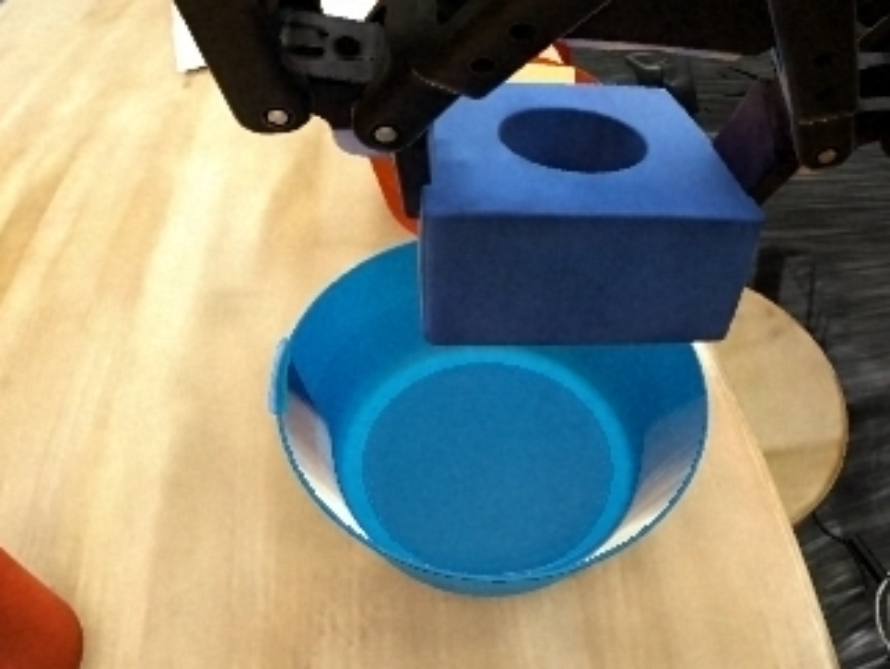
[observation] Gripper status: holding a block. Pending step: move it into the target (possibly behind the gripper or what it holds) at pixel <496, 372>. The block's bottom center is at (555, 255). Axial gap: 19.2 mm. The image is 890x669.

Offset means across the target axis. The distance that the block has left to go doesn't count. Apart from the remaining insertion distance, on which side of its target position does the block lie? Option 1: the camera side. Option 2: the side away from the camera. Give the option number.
2
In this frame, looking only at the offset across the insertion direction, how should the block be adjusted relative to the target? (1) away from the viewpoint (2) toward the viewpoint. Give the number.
2
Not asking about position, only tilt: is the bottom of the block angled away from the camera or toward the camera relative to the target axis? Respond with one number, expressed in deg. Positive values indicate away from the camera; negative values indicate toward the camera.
-7
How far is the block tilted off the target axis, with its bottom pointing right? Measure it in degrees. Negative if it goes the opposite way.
0
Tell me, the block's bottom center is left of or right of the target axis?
Right
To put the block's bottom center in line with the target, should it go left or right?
Left
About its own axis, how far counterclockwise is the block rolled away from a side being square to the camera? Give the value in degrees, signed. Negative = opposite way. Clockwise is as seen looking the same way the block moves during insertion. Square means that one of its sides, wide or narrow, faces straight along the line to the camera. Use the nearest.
14
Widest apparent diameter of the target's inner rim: 418 px
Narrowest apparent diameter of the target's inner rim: 335 px
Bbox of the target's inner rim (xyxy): [288, 236, 702, 572]
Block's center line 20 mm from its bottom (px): (563, 193)
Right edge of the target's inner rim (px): (704, 396)
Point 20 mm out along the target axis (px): (500, 322)
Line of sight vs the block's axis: 56 degrees
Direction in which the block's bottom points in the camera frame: [0.01, 0.78, 0.63]
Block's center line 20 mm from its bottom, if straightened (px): (563, 198)
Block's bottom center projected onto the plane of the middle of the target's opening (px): (549, 303)
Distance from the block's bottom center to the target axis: 31 mm
